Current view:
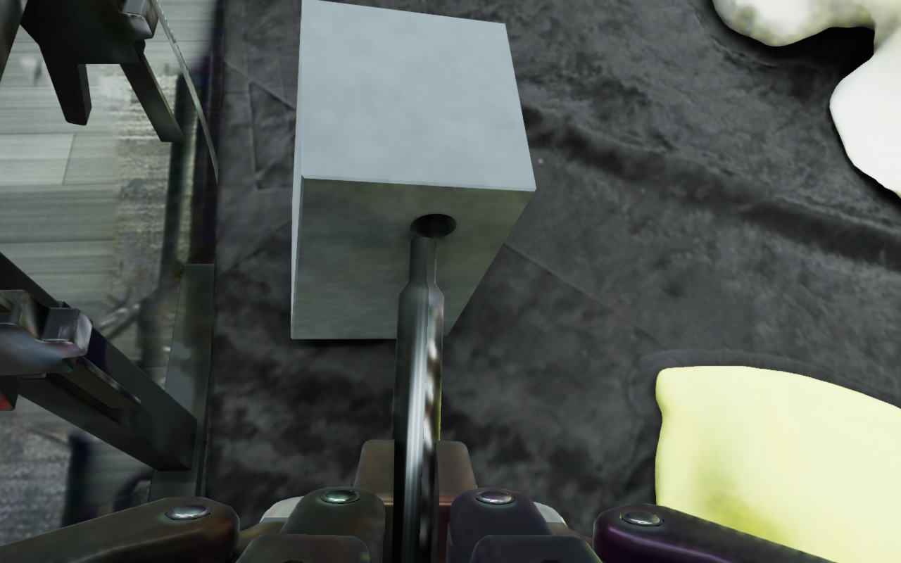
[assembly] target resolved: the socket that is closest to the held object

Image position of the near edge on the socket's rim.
(432, 213)
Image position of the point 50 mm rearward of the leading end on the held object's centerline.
(414, 470)
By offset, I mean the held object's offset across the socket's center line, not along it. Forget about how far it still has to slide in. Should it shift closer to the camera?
Yes
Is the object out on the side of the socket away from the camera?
Yes
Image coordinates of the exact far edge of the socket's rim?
(434, 238)
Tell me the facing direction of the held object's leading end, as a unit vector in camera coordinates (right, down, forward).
[0.02, -0.94, 0.33]
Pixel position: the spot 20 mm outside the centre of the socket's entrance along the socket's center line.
(441, 307)
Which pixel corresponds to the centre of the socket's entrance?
(433, 226)
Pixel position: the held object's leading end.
(423, 242)
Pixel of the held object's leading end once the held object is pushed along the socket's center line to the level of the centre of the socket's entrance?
(422, 233)
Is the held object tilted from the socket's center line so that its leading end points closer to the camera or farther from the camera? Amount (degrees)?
Closer, 7 degrees
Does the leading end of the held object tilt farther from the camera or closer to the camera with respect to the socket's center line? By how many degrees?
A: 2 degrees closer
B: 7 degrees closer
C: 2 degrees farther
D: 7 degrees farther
B
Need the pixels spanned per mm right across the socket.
4.4
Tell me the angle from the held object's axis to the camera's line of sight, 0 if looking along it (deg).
67 degrees
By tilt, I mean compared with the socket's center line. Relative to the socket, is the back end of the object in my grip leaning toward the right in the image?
No
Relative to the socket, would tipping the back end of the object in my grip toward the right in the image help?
Yes
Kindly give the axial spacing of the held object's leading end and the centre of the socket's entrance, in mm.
2.2 mm
